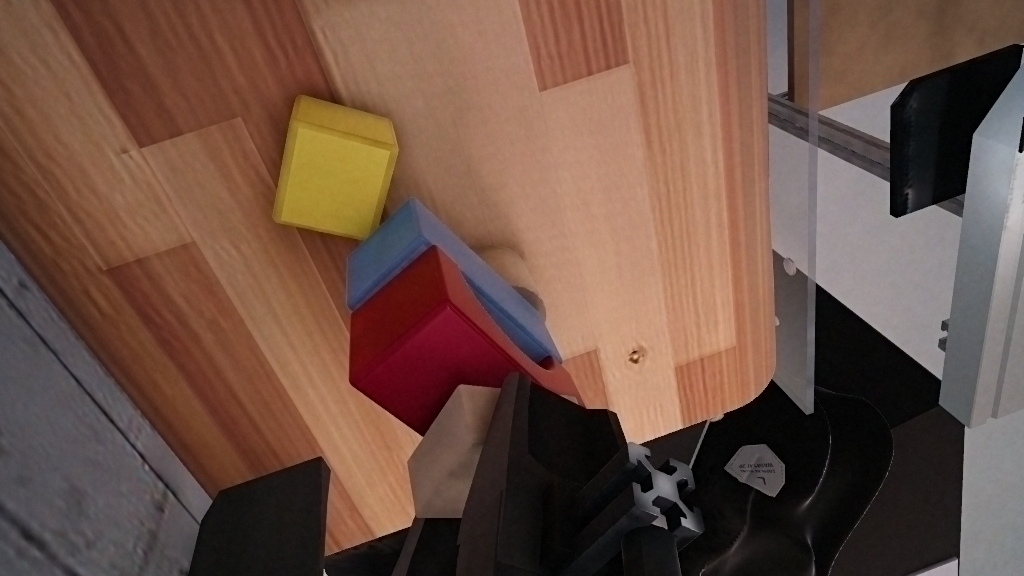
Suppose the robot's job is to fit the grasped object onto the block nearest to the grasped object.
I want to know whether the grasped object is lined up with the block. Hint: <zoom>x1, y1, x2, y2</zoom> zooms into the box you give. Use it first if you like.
<zoom>170, 66, 680, 576</zoom>
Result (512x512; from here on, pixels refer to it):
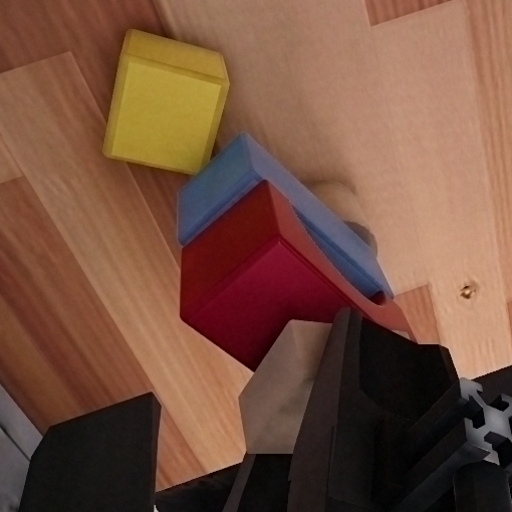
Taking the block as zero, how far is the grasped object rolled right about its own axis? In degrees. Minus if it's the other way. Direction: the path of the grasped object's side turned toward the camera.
-27
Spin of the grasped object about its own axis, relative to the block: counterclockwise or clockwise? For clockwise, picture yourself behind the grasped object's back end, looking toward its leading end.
Counterclockwise
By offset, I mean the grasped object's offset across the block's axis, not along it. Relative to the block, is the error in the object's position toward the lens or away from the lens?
Toward the lens
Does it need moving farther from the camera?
Yes.
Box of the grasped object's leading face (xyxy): [236, 318, 408, 400]
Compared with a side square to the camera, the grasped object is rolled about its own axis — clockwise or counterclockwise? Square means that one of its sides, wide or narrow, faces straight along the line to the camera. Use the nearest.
Clockwise
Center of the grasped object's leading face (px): (322, 364)
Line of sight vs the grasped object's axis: 59°
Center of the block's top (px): (317, 351)
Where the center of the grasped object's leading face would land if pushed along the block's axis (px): (317, 346)
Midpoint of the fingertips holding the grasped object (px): (338, 382)
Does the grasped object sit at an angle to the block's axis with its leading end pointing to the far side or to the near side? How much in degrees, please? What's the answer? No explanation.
15° to the near side
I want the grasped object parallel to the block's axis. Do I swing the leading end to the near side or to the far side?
Far side
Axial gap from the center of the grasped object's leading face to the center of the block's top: 6.0 mm
